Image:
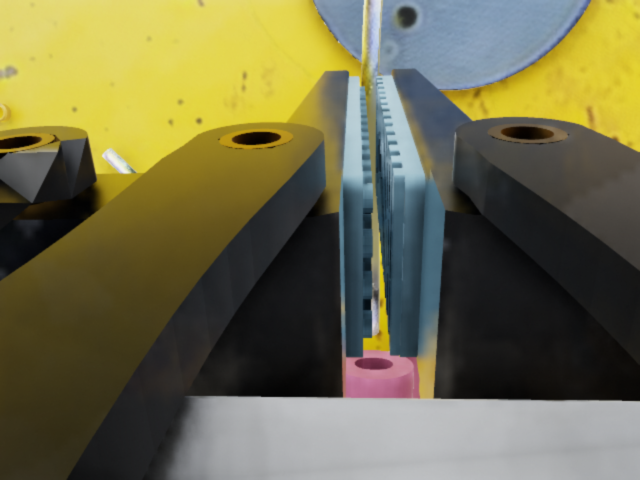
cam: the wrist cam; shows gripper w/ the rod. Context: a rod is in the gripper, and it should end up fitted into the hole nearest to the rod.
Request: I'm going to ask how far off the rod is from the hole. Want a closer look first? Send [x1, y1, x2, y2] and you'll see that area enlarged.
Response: [280, 140, 540, 400]
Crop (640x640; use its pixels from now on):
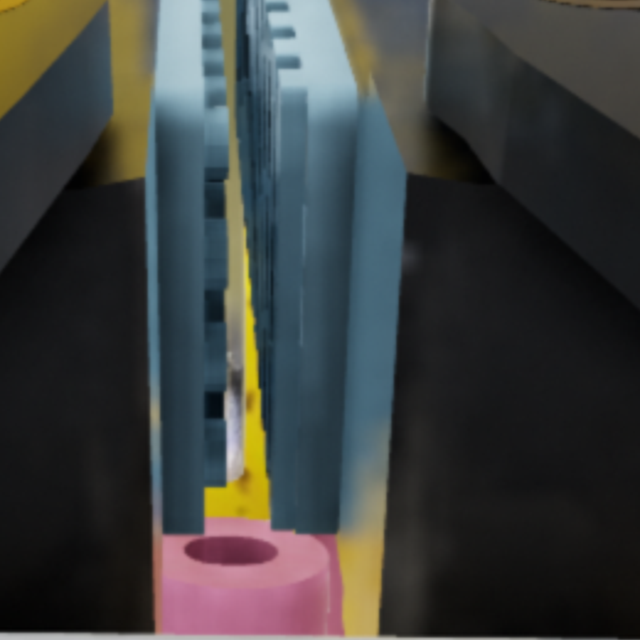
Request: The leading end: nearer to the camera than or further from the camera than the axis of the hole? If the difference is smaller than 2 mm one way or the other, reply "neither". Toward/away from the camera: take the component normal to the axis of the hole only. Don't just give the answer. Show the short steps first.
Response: Leading end at [225, 474], hole at [230, 550]
Gap along the axis ≈ 9.0 mm
Pushed straight in, it lands at [223, 564]
Its miss has a component of 14.8 px nearer to the camera
Scale that way ≈ 3.88 px/mm
Offset = 14.8 / 3.88 = 3.8 mm
Answer: Nearer
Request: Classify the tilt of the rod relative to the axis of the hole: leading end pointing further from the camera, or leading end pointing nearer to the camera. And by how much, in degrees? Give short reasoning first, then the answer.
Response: If it were straight, the rod would be seen about 72° from end-on
It's seen about 56° from end-on
Its back end leans 72 - 56 = 16° nearer to the camera, so its leading end points further from the camera
Answer: 16° further
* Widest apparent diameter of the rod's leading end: 36 px
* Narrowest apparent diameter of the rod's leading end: 20 px
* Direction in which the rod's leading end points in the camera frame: [0.02, 0.91, 0.42]
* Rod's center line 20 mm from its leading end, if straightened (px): [231, 264]
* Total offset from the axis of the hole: 3.9 mm
